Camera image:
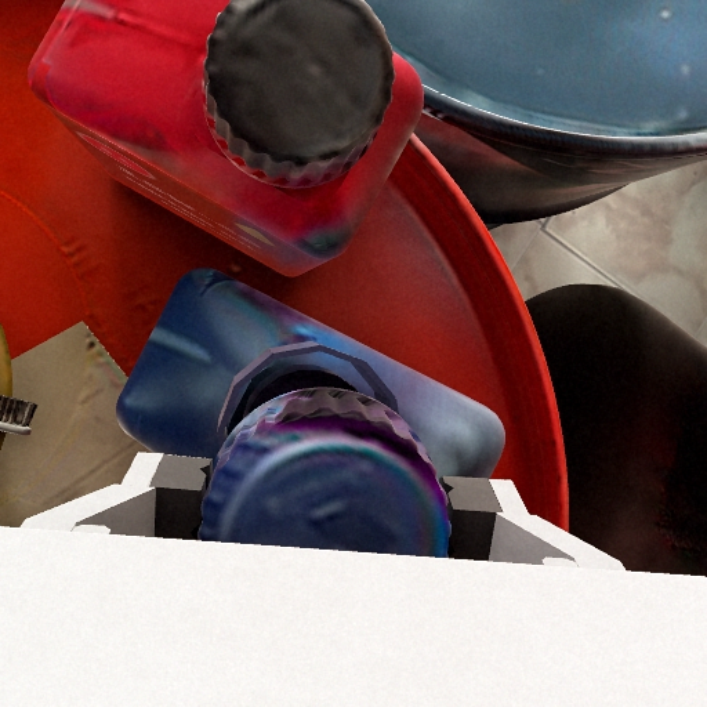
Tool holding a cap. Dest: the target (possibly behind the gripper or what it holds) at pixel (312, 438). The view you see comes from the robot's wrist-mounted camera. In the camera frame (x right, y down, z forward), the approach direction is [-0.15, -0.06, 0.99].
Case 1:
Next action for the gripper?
Swing the cap's tail end 5° right, pivoting on its leading end. Move the cap 1 mm left and 11 mm up in the image. Then push it straight on.

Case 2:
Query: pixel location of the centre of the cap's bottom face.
(323, 501)

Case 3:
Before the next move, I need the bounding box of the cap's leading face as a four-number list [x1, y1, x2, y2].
[207, 387, 436, 613]

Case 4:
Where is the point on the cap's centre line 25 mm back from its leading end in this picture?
(326, 535)

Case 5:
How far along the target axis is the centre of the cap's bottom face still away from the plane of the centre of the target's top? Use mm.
Can't tell exactly from nearly end-on: roughly 0 to 19 mm. A look from the side would settle it.

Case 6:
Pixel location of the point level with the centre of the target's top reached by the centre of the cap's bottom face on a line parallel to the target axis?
(316, 487)
